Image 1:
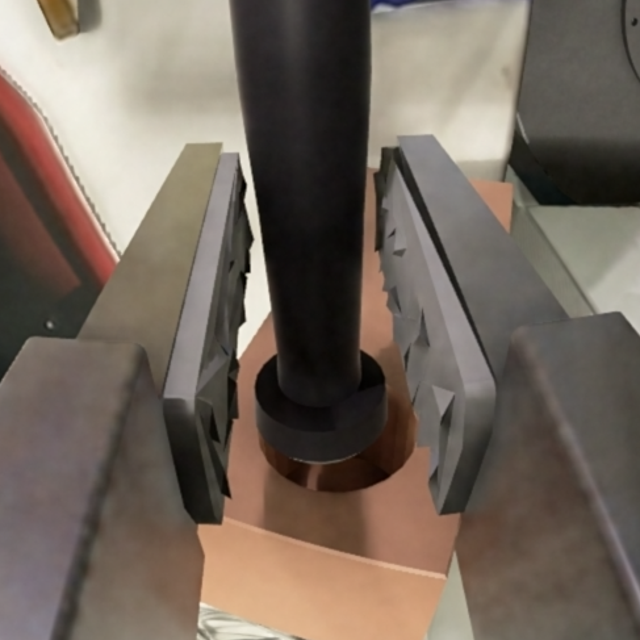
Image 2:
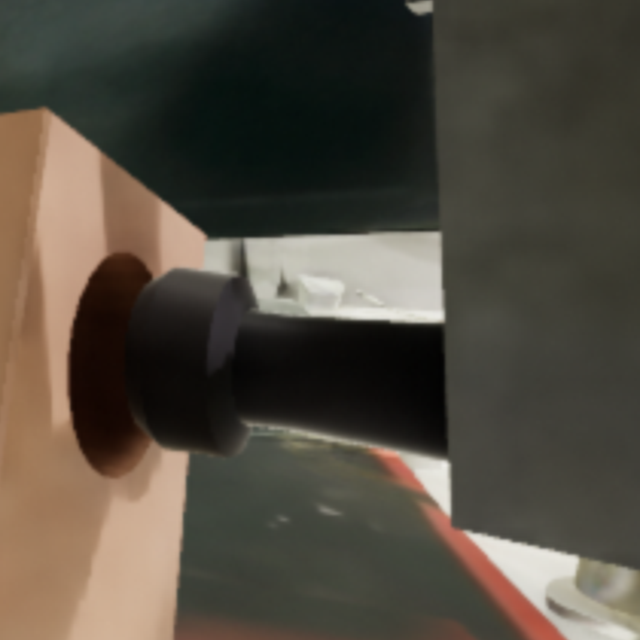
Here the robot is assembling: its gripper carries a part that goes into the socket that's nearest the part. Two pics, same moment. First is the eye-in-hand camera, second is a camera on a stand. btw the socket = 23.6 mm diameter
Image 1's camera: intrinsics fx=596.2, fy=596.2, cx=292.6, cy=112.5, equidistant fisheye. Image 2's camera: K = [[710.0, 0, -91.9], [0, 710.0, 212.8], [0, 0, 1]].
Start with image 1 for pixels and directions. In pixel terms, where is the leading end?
(321, 421)

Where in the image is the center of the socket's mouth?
(337, 427)

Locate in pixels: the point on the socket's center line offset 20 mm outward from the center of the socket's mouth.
(337, 332)

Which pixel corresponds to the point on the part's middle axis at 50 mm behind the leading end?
(303, 89)

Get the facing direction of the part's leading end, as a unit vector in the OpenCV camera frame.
[0.06, 0.94, 0.33]

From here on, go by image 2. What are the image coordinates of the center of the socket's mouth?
(123, 362)

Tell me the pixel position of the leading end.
(155, 354)

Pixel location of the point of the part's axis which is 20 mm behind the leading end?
(377, 382)

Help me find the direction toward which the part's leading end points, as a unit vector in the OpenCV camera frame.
[-0.75, 0.01, 0.66]

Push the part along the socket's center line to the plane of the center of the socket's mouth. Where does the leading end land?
(132, 352)

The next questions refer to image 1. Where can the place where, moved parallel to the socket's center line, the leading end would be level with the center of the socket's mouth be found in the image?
(322, 431)

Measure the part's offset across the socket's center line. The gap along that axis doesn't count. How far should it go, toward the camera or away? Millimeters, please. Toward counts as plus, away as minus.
-1 mm

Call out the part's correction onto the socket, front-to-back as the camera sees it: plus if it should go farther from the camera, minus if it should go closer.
+1 mm

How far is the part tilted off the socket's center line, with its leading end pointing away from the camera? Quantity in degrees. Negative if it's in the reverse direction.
-1

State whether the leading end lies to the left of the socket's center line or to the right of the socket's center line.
Left

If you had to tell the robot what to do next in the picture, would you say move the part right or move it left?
I'd say move it right.

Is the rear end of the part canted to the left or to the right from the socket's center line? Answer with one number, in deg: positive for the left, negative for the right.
1
